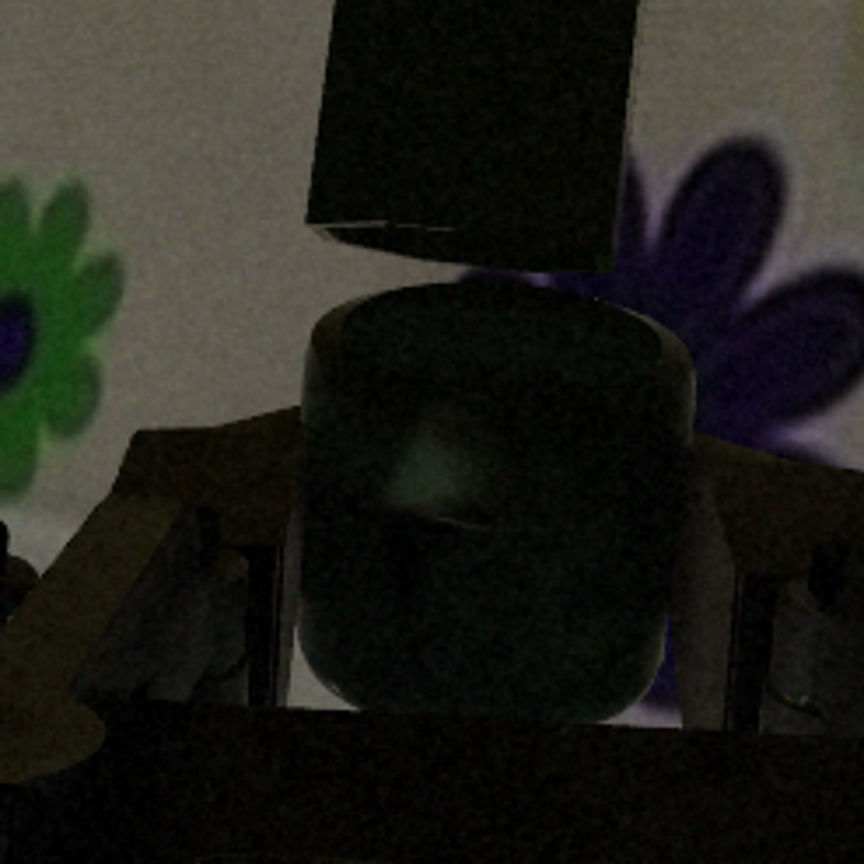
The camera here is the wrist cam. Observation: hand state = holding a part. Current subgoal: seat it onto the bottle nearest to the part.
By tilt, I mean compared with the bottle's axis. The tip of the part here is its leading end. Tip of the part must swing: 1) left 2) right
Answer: 2
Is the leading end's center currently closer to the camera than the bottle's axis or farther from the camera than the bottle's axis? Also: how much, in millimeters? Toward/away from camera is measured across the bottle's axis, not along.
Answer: Can't tell exactly from this view: probably between 2.0 mm closer and 9.0 mm farther. I'd look again from closer, or from another side.
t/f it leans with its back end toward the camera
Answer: false
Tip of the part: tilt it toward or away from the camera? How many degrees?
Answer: Away, 25°
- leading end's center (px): [502, 334]
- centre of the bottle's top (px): [463, 249]
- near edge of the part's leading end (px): [500, 405]
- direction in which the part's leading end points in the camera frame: [0.07, -0.97, -0.25]
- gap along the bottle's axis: 6.6 mm
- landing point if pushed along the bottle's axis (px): [512, 254]
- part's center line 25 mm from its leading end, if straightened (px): [465, 648]
